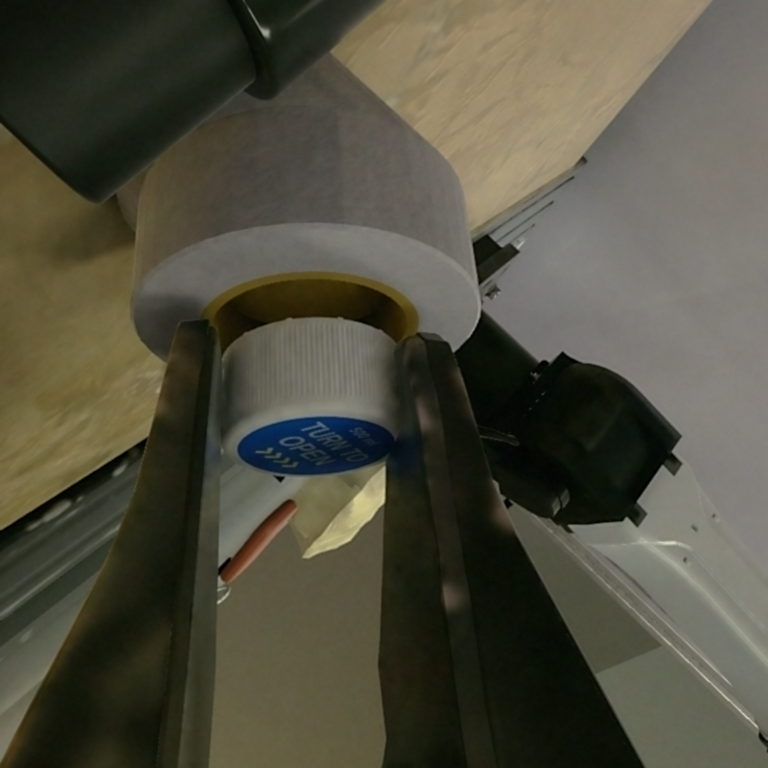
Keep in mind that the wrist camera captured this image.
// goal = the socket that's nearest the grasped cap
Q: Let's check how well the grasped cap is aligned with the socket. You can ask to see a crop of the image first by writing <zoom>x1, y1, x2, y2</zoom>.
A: <zoom>110, 210, 430, 530</zoom>
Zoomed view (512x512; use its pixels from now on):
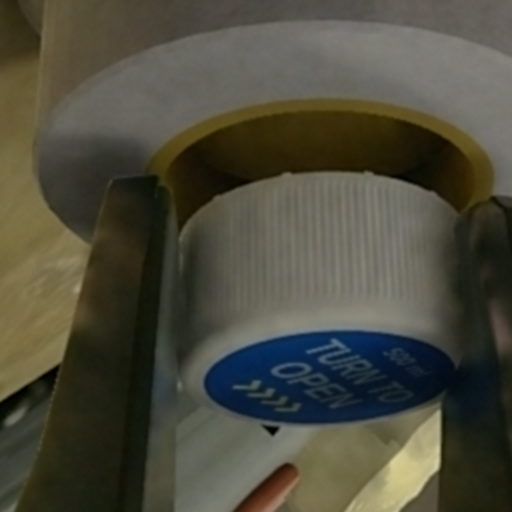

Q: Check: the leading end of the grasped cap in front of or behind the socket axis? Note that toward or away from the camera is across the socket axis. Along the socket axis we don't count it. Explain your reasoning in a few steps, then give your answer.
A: Leading end at [324, 247], socket at [321, 193]
Gap along the axis ≈ 3.0 mm
Pushed straight in, it lands at [324, 221]
Its miss has a component of 27.8 px away from the viewer
Scale that way ≈ 4.41 px/mm
Offset = 27.8 / 4.41 = 6.3 mm
Answer: behind

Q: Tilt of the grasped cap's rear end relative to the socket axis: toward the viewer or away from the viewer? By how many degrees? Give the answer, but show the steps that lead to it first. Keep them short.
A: If it were straight, the grasped cap would be seen about 65° from end-on
It's seen about 61° from end-on
Its rear end leans 65 - 61 = 4° toward the viewer, so its leading end points away from the viewer
Answer: 4° toward

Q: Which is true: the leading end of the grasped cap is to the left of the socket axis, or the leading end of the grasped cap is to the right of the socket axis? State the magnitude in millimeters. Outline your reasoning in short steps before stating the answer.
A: Leading end at [324, 247], socket at [321, 193]
Gap along the axis ≈ 3.0 mm
Pushed straight in, it lands at [324, 221]
Its miss has a component of 1.0 px to the right
Scale that way ≈ 9.67 px/mm
Offset = 1.0 / 9.67 = 0.1 mm
Answer: 0.1 mm right

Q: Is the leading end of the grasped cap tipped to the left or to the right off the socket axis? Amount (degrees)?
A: 0°
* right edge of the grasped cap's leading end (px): [466, 241]
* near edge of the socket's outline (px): [318, 110]
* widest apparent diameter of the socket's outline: 313 px
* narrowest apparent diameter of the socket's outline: 148 px
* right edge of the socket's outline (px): [475, 189]
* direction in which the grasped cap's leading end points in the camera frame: [-0.09, -0.89, 0.45]
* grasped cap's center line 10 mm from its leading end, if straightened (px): [328, 335]
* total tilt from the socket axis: 4°
